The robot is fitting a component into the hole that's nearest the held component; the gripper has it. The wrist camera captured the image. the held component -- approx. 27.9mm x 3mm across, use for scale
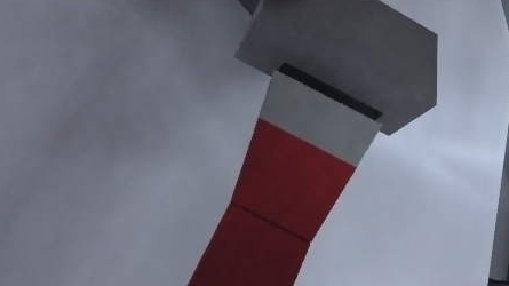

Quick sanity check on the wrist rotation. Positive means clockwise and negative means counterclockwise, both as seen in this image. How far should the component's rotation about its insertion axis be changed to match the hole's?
10°
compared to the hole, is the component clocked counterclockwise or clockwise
counterclockwise
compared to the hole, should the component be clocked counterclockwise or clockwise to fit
clockwise
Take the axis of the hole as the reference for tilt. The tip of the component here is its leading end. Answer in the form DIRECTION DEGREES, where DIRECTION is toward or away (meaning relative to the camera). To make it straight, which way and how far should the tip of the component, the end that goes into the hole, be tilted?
away 14
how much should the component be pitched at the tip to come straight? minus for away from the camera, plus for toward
-14°
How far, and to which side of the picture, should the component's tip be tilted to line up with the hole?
11° to the left
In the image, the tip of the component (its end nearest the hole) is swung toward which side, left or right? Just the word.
right
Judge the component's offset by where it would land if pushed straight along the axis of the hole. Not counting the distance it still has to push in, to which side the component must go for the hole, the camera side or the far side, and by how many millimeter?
To the far side, 7.0 mm.
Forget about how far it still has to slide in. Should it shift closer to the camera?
No
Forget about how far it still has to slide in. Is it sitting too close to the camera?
Yes
